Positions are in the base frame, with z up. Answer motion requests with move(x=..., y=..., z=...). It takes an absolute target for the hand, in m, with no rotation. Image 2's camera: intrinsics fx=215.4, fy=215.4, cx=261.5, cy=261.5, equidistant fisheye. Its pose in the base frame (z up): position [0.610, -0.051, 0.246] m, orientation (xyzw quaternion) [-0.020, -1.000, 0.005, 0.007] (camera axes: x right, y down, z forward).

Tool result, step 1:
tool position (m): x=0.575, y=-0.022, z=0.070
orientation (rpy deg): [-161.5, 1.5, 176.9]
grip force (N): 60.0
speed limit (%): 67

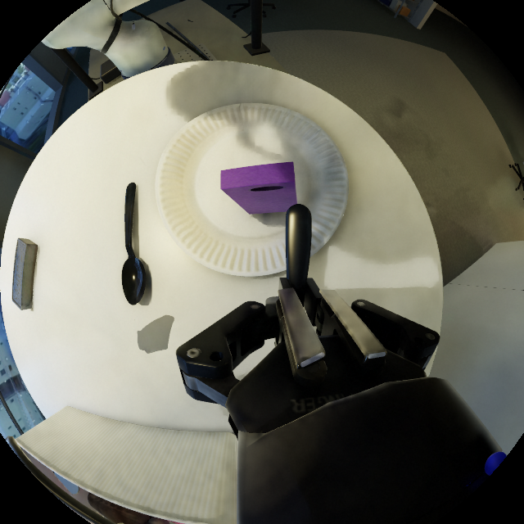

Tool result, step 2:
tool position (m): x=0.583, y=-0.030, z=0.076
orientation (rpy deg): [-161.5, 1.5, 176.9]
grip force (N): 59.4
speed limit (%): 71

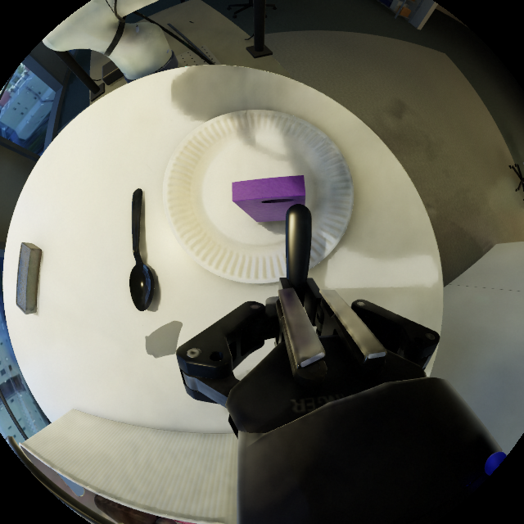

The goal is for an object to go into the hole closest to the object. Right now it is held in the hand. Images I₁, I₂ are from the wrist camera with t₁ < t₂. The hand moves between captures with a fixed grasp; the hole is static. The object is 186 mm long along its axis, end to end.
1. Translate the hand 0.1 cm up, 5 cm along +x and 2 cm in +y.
move(x=0.633, y=-0.010, z=0.077)
